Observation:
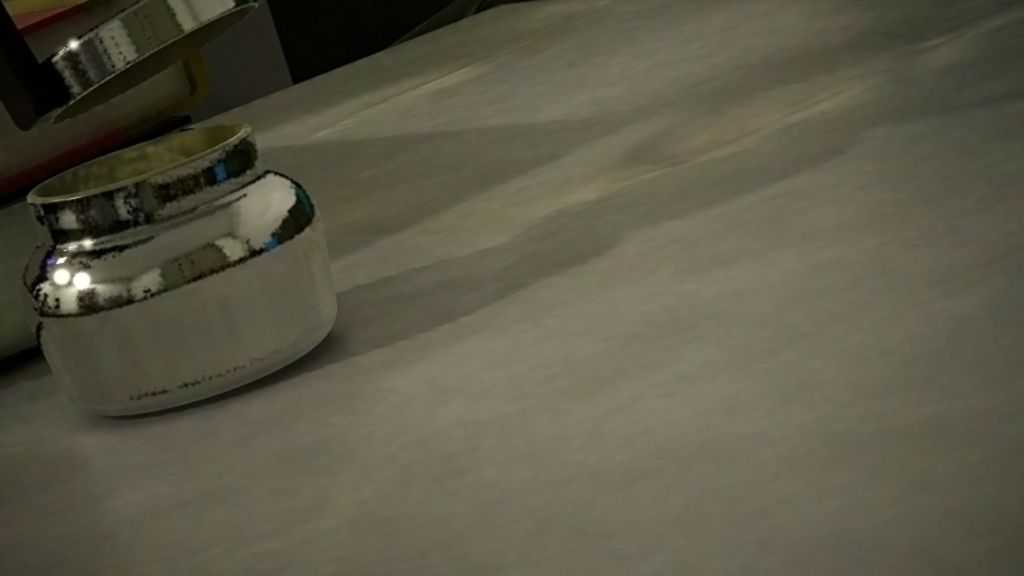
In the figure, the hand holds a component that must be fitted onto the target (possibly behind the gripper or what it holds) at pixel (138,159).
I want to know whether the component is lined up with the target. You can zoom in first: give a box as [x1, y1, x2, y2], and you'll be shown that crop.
[0, 0, 470, 470]
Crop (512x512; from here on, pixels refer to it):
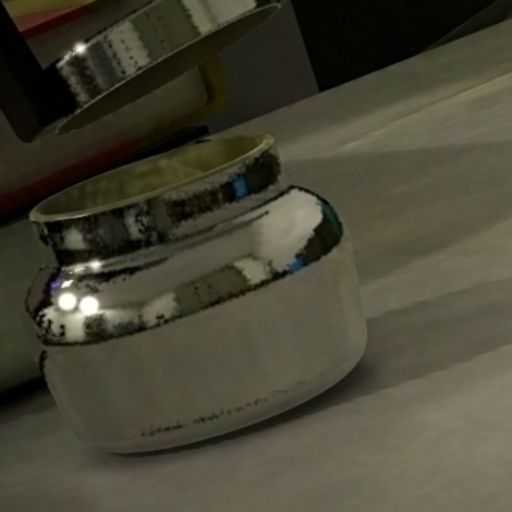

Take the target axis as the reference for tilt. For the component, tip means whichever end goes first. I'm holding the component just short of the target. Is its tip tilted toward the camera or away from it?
Toward the camera.

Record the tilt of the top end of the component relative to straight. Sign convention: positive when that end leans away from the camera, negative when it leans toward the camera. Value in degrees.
11°

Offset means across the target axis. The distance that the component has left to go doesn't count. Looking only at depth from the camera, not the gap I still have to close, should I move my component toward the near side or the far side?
Toward the near side.

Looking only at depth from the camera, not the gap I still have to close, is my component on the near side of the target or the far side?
It's on the far side.

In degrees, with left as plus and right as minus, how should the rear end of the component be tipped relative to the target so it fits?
-12°

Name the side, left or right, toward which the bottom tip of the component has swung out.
right

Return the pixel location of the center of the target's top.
(150, 174)

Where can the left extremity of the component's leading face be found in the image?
(54, 134)

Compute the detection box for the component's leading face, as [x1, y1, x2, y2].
[54, 3, 281, 135]

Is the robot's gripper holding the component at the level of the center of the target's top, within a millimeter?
no

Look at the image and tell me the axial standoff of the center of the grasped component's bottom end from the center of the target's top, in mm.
20.9

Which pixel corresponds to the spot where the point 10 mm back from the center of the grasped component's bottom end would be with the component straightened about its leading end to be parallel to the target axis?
(155, 30)

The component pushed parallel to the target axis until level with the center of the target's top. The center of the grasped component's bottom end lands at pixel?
(195, 151)
